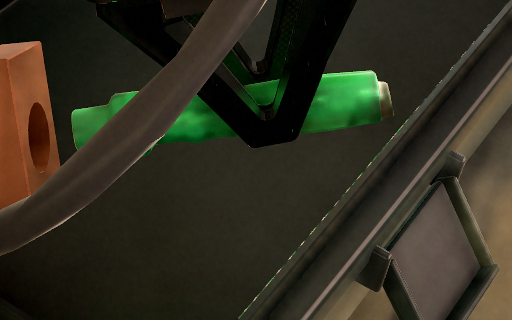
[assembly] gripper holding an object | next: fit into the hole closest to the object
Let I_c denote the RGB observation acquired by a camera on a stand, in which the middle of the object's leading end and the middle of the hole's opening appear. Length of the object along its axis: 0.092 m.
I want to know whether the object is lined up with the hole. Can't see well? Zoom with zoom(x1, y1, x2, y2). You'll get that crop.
zoom(0, 0, 300, 300)
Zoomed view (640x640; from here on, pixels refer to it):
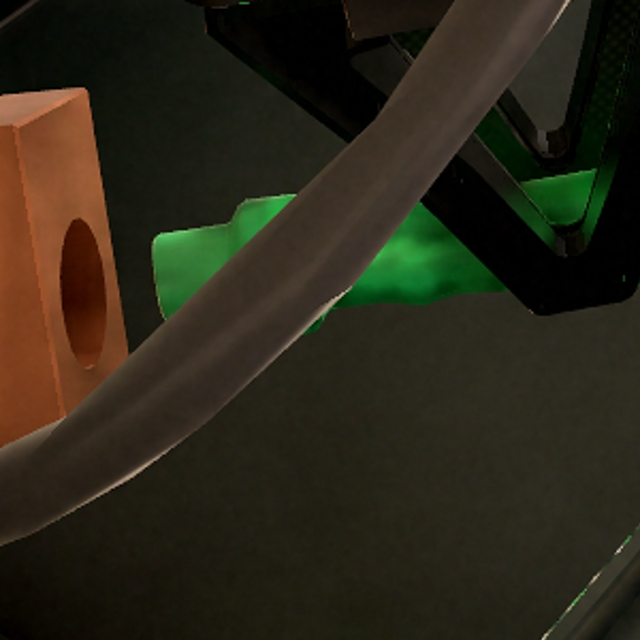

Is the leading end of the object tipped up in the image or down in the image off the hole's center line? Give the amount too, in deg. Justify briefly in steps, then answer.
Leading end at (159, 280)
30 mm back along its center line: (379, 252)
If it were straight, that would be at (375, 261)
The difference has a component of 9.2 px up in the image
At about 7.45 px/mm, that's 9.2 / 7.45 = 1.2 mm
Its rear end leans asin(1.2 / 30) = 2° that way, so its leading end points down in the image
Answer: 2° down

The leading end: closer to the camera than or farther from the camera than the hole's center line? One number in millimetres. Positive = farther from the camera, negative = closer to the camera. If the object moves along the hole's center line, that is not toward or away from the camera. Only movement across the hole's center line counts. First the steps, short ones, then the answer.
Leading end at (159, 280), hole at (83, 293)
Gap along the axis ≈ 10.8 mm
Pushed straight in, it lands at (83, 286)
Its miss has a component of 0.2 px closer to the camera
Scale that way ≈ 2.39 px/mm
Offset = 0.2 / 2.39 = 0.1 mm
Answer: -0.1

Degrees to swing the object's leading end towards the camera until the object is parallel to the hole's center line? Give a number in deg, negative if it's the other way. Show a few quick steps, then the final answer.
If it were straight, the object would be seen about 73° from end-on
It's seen about 83° from end-on
Its rear end leans 83 - 73 = 10° farther from the camera, so its leading end points closer to the camera
Answer: -10
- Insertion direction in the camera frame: [-0.98, 0.08, 0.16]
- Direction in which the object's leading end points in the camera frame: [-0.99, 0.13, -0.01]
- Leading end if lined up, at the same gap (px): (160, 286)
